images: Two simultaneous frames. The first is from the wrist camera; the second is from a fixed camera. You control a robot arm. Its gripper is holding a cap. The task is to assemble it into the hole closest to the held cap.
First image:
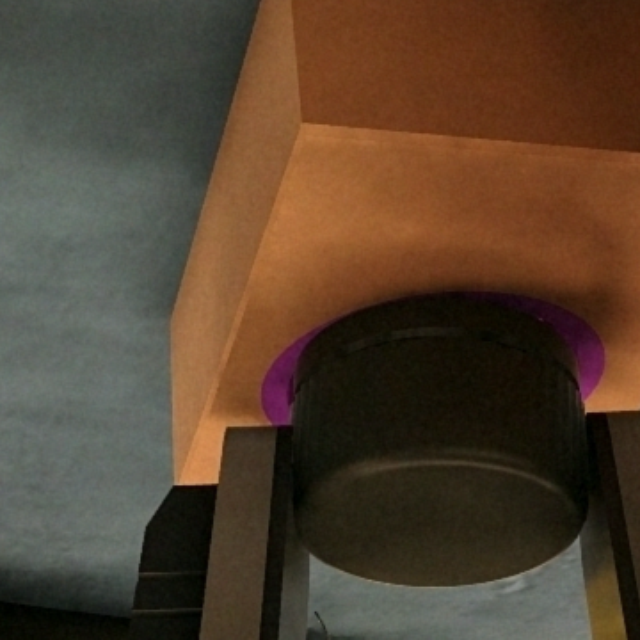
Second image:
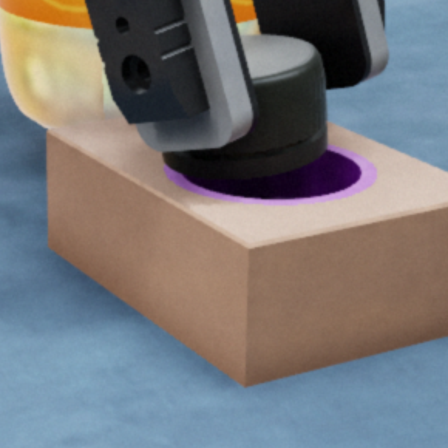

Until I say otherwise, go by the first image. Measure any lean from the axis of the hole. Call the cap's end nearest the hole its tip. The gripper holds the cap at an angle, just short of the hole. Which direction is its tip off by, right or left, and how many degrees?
Right, 6 degrees
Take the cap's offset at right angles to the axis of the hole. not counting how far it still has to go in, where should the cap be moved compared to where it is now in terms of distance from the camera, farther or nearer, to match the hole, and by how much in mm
farther, 5.7 mm
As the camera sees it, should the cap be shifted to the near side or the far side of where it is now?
the far side
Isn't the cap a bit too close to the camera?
Yes
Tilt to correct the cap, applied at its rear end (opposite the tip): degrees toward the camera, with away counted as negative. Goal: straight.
-4°
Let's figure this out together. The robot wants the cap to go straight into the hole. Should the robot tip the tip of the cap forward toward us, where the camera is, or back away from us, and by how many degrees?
Forward toward us, 4 degrees.
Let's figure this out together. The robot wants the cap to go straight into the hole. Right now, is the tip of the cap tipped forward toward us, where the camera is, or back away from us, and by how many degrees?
Back away from us, 4 degrees.
